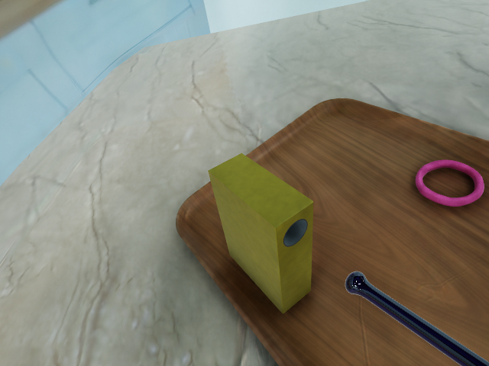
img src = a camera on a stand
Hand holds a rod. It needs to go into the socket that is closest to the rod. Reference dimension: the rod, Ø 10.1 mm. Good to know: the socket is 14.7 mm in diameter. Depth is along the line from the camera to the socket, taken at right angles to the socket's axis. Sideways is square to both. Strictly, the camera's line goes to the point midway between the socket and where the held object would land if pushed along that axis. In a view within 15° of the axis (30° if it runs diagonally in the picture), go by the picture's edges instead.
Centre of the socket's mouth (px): [295, 233]
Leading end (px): [347, 277]
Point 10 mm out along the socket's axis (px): [311, 245]
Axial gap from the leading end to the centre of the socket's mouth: 28.3 mm
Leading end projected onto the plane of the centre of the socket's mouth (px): [301, 239]
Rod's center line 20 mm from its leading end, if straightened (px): [389, 311]

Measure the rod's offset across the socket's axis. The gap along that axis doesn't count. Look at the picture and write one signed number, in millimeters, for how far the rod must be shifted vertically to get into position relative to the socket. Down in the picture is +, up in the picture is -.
-0.7 mm

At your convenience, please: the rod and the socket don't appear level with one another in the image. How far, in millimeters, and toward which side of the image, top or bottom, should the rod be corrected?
Toward the top, 0.7 mm

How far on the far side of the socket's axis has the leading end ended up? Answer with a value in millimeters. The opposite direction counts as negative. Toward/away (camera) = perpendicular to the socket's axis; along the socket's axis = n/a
8.5

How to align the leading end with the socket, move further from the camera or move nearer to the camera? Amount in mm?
8.5 mm nearer
